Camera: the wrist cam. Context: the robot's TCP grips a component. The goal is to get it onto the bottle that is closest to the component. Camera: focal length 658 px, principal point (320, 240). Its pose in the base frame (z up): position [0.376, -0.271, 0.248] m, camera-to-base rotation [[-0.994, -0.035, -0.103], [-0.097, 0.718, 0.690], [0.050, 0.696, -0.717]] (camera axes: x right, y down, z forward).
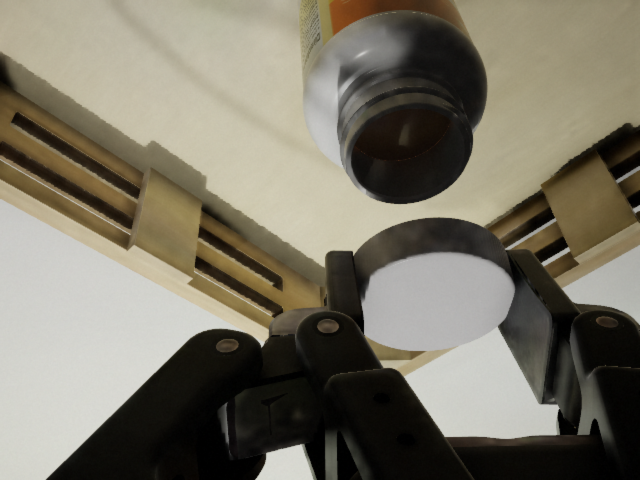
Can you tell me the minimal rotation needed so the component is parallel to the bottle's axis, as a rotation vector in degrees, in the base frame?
[4, -1, 0]
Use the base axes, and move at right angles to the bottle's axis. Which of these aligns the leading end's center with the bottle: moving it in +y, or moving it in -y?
-y
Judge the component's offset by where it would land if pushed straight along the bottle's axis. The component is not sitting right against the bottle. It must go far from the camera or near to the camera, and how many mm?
Near to the camera, by 11.6 mm.
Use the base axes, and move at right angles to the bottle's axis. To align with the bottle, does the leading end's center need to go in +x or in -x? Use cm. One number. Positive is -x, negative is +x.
-0.22
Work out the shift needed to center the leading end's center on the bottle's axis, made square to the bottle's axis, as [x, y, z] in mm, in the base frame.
[2.2, -11.6, 0.0]
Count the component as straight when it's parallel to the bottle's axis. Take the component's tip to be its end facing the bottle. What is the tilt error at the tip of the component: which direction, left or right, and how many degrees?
Right, 3°
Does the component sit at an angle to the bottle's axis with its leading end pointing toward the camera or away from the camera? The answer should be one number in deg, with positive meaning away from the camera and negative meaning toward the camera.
-3
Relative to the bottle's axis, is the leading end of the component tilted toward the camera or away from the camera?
Toward
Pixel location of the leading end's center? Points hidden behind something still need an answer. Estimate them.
(426, 272)
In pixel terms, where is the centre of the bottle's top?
(408, 157)
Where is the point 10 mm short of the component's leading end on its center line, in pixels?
(431, 303)
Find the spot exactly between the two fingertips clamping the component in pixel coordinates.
(424, 282)
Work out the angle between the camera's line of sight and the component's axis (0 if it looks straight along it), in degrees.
51 deg
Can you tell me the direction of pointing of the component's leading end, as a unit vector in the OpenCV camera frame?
[-0.02, -0.74, 0.67]
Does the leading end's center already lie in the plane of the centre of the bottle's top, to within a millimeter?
No
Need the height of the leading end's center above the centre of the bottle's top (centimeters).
3.28 cm
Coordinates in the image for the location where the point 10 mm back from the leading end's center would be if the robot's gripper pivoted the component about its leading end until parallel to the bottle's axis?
(433, 302)
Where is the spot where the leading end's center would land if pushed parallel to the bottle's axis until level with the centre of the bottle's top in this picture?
(407, 189)
